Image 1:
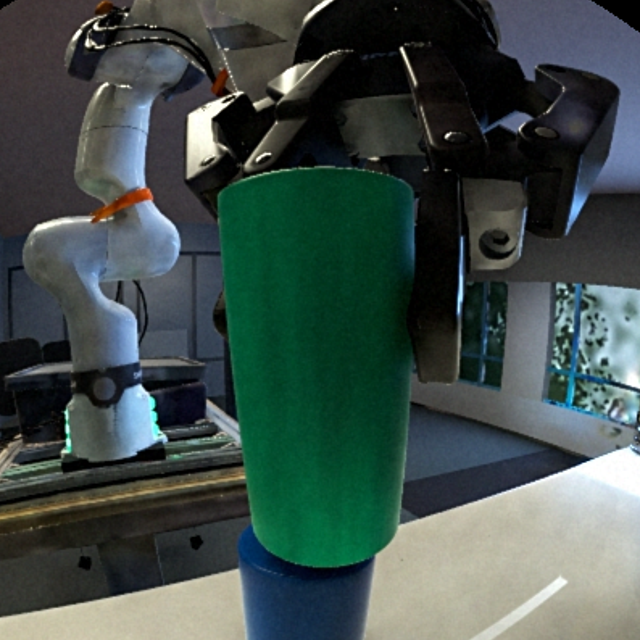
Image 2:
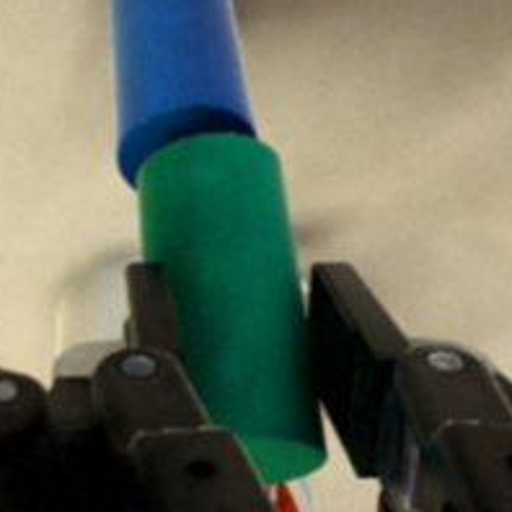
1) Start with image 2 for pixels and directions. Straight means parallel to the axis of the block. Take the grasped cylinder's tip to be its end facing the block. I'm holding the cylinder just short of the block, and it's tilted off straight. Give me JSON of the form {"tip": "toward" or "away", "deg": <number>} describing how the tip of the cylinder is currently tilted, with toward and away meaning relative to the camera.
{"tip": "toward", "deg": 9.7}
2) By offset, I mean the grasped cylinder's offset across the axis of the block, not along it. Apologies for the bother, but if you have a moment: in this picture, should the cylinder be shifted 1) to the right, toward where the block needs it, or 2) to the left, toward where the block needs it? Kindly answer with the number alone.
2
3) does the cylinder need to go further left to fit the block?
yes
